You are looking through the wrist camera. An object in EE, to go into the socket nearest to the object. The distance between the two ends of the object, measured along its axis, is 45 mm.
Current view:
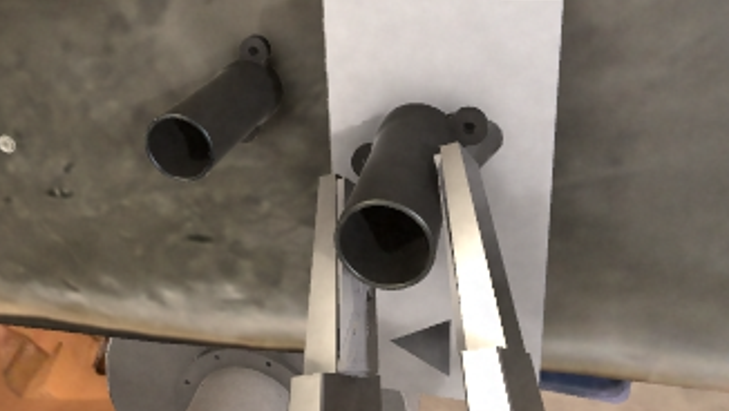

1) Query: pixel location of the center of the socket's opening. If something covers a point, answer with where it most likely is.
(429, 157)
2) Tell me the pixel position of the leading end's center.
(418, 141)
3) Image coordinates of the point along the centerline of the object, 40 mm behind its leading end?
(388, 232)
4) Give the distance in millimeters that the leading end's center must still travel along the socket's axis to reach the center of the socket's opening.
0.5 mm
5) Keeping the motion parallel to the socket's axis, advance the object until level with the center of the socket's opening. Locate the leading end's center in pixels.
(419, 140)
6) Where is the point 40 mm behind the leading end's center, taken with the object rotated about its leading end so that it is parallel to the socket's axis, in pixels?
(388, 232)
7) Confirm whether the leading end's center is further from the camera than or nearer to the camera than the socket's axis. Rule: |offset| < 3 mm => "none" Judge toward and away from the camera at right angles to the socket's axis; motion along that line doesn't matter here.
nearer
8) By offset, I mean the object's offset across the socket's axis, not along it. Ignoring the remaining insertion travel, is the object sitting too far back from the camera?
No.
